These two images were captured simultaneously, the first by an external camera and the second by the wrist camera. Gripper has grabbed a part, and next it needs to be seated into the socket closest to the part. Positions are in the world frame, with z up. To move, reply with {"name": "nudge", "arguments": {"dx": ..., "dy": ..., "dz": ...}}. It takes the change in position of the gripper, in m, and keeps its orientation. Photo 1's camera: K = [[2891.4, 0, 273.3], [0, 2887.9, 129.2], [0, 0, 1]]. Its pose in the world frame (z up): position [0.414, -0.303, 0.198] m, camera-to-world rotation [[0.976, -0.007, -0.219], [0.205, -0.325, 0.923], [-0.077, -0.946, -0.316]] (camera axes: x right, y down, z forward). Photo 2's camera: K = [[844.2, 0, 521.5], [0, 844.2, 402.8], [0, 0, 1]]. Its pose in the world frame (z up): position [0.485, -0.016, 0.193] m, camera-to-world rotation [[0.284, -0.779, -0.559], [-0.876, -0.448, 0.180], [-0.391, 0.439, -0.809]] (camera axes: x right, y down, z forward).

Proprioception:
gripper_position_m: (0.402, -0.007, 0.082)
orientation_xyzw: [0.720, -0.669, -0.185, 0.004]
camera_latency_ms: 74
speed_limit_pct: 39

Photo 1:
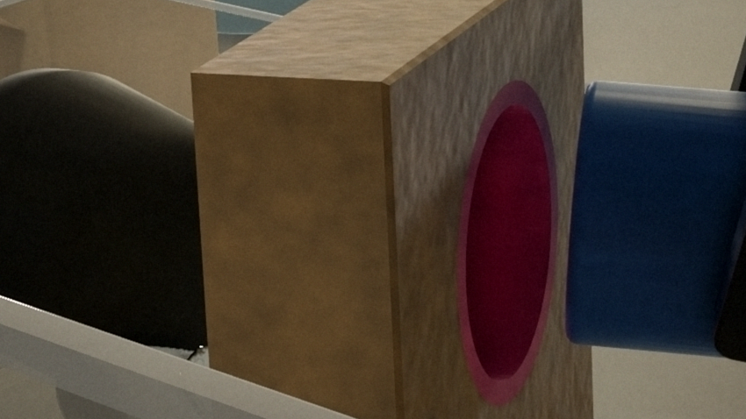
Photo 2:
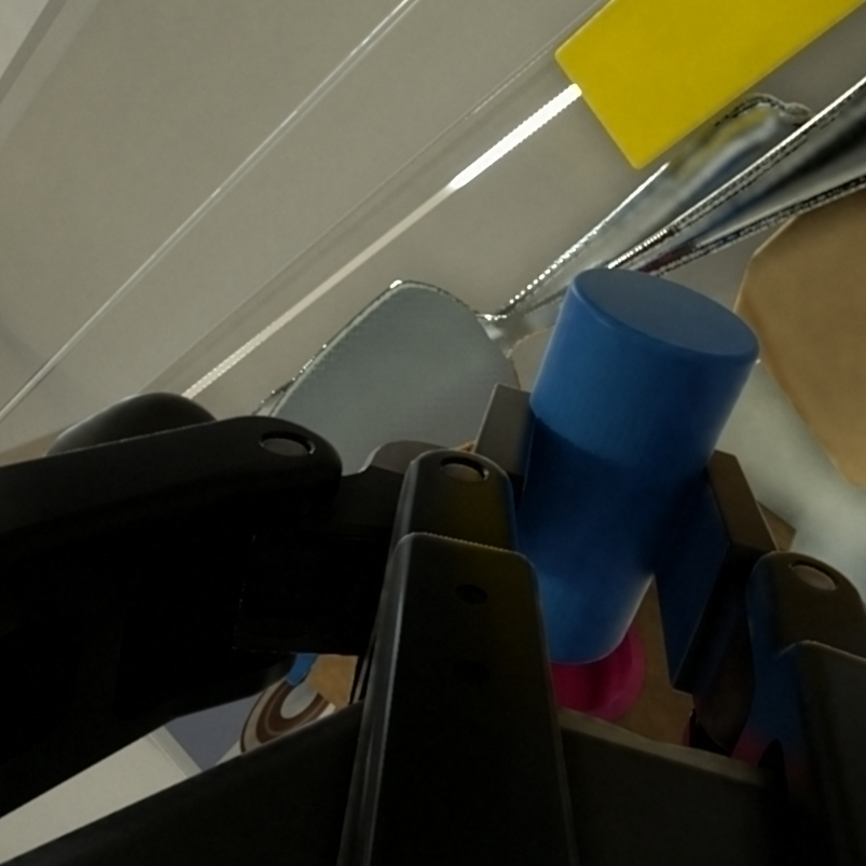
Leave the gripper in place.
{"name": "nudge", "arguments": {"dx": 0.000, "dy": 0.000, "dz": 0.000}}
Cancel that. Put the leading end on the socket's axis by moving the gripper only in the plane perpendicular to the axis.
{"name": "nudge", "arguments": {"dx": -0.001, "dy": -0.005, "dz": -0.002}}
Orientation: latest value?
[0.720, -0.669, -0.185, 0.004]
